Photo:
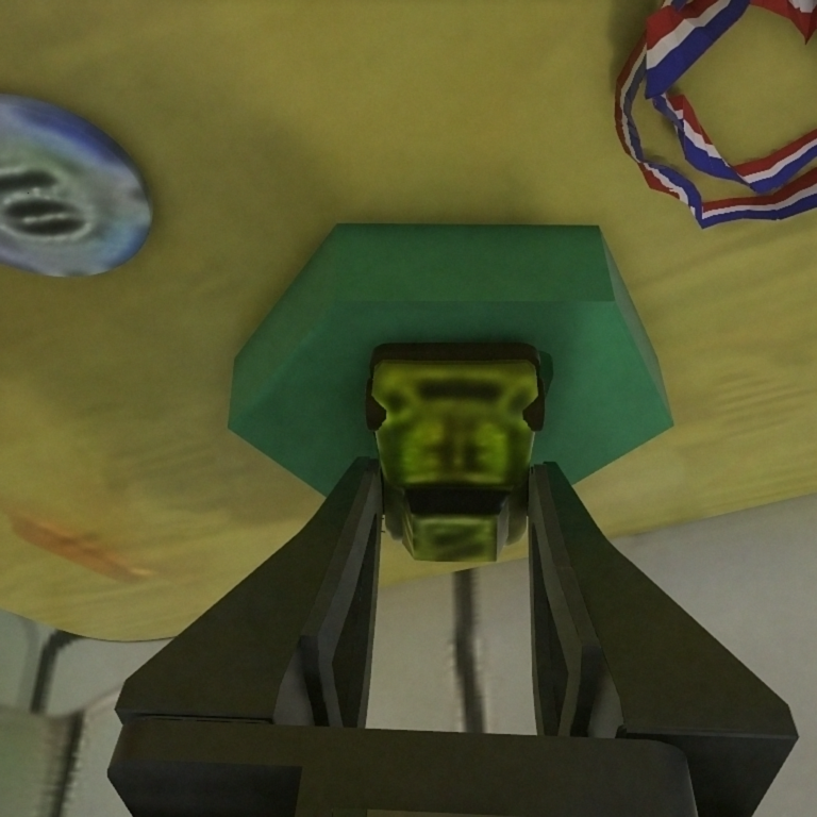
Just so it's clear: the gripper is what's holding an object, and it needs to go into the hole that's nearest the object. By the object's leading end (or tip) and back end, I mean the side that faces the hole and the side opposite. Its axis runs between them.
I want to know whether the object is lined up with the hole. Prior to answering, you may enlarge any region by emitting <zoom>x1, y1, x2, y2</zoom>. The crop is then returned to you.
<zoom>270, 220, 630, 580</zoom>
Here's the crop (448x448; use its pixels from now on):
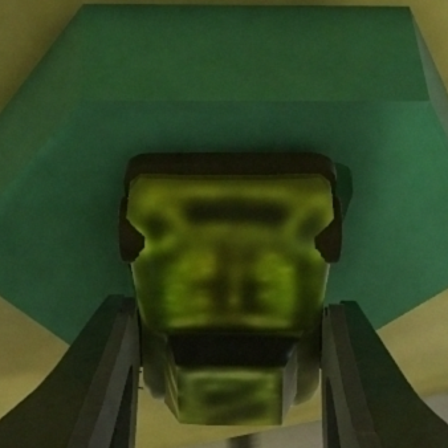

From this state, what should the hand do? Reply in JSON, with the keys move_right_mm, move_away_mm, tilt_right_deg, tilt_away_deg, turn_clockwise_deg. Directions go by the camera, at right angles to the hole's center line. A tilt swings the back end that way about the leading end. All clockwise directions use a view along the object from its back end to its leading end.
{"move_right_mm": -0.1, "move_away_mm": 6.3, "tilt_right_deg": 4, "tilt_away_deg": 8, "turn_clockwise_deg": 6}
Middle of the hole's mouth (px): [229, 260]
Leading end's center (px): [230, 264]
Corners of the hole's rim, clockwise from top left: [129, 162], [363, 162], [304, 333], [126, 335]
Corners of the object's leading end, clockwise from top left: [116, 147], [343, 146], [320, 356], [144, 354]
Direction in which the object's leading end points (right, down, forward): [0.05, -0.77, 0.64]
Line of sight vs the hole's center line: 59°
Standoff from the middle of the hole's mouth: 4 mm
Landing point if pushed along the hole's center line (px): [229, 242]
